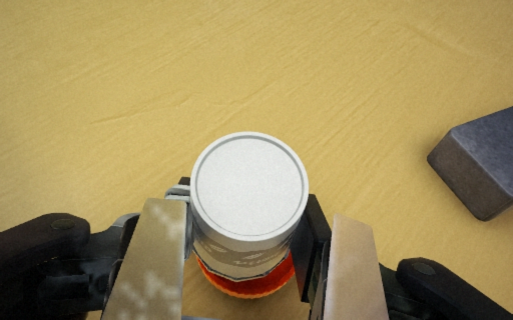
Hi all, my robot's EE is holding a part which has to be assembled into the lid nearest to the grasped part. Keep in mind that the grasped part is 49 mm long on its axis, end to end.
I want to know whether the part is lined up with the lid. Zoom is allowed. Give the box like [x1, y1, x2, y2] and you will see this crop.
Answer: [80, 80, 320, 320]
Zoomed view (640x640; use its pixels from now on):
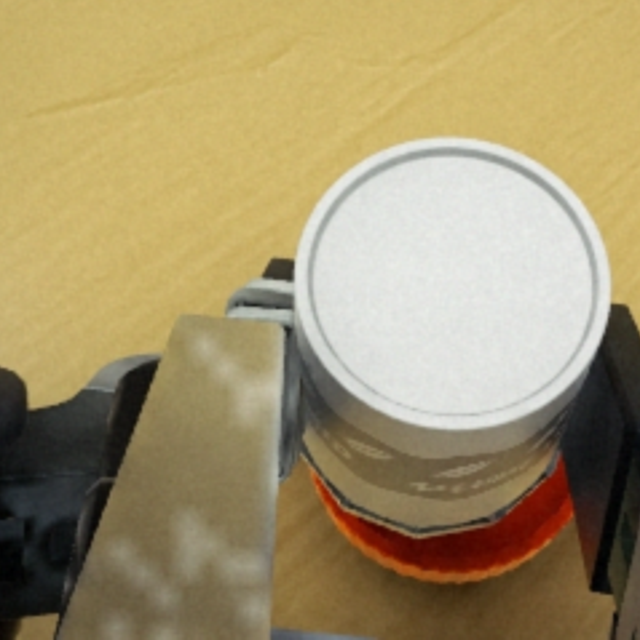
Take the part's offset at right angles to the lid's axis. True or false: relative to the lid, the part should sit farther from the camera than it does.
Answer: True
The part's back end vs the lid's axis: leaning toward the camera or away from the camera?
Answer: toward
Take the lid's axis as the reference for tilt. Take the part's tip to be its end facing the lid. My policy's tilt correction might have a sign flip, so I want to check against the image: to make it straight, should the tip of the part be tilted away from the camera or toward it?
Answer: The tip should be tilted toward the camera.
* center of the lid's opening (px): (453, 421)
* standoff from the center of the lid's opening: 15.4 mm
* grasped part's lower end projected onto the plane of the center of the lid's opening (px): (425, 427)
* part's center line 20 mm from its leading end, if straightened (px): (441, 333)
